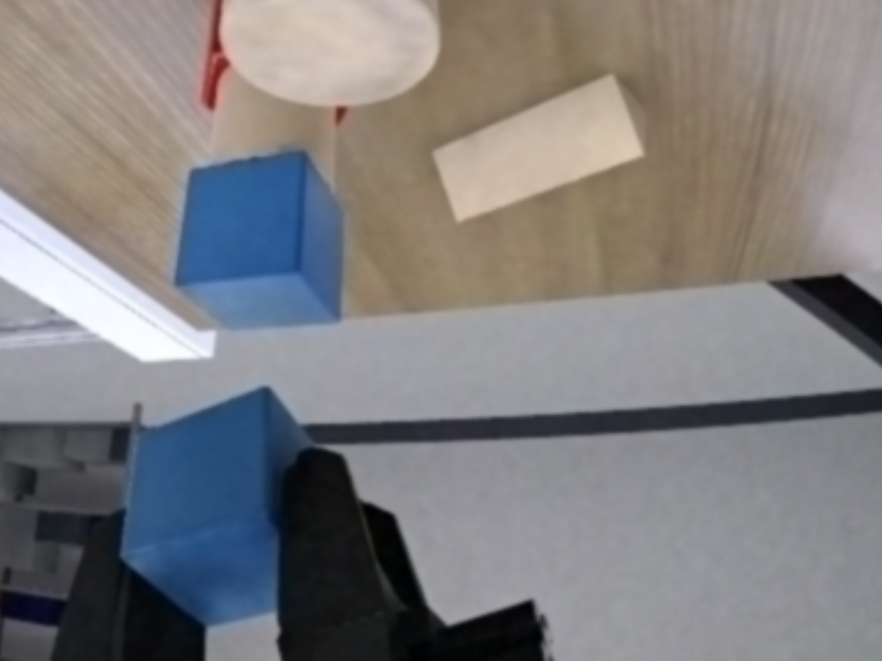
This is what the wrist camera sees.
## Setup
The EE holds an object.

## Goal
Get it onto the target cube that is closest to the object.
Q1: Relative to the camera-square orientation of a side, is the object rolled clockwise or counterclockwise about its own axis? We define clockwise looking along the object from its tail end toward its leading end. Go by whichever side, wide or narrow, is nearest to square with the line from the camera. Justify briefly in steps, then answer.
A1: Across its leading end, its midline runs from [174, 476] to [306, 430]
Square to the camera, that would run from [163, 453] to [313, 454]
So it's rolled about 30° counterclockwise
=> counterclockwise
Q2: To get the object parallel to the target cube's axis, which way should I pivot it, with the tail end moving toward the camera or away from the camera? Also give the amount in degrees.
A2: away, 29°
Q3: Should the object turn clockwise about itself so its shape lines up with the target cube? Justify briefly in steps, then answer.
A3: Across its leading end, its midline runs from [174, 476] to [306, 430]
Matched to the target cube, that would run from [170, 471] to [309, 435]
So it's rolled about 7° counterclockwise
=> yes
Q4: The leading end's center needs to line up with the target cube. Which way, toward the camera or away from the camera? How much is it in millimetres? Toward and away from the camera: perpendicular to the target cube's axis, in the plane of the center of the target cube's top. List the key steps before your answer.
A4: Leading end at [238, 454], target cube at [260, 305]
Gap along the axis ≈ 33.4 mm
Pushed straight on, it lands at [252, 297]
Its miss has a component of 7.2 px toward the camera
Scale that way ≈ 1.74 px/mm
Offset = 7.2 / 1.74 = 4.1 mm
=> away, 4.1 mm
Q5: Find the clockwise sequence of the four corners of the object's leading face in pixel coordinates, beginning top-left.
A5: [132, 433], [269, 381], [338, 473], [212, 514]
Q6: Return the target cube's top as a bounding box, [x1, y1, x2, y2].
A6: [170, 272, 342, 332]
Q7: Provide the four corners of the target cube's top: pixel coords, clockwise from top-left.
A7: [170, 285], [299, 272], [342, 324], [228, 332]
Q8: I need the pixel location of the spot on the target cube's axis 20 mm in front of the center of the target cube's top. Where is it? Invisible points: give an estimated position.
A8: [252, 395]
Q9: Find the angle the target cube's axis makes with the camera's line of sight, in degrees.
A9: 69°
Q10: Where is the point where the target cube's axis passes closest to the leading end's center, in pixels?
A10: [246, 459]
